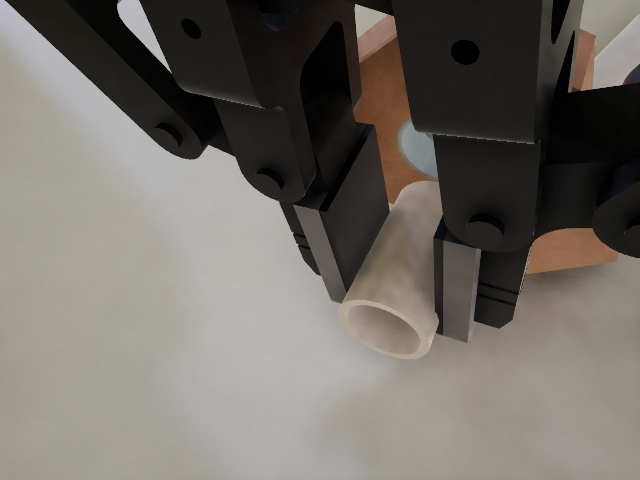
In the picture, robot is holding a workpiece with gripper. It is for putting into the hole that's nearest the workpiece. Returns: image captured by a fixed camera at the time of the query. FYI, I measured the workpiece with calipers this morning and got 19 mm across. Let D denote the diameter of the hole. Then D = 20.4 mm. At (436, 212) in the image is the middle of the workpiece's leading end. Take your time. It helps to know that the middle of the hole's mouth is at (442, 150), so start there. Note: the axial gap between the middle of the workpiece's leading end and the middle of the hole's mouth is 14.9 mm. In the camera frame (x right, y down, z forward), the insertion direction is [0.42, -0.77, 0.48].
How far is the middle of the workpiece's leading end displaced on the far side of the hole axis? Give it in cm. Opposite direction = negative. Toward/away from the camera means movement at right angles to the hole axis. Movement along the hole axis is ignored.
0.40
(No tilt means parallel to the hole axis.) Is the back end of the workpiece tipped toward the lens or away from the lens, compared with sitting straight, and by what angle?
Toward the lens, 5°
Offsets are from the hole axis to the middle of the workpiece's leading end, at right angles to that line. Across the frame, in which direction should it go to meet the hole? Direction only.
left
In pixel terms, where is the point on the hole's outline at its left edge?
(402, 134)
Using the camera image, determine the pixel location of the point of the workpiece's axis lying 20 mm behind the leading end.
(406, 276)
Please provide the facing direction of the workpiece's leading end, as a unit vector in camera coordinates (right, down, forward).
[0.44, -0.72, 0.54]
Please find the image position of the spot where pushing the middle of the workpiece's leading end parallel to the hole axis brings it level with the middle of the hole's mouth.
(455, 167)
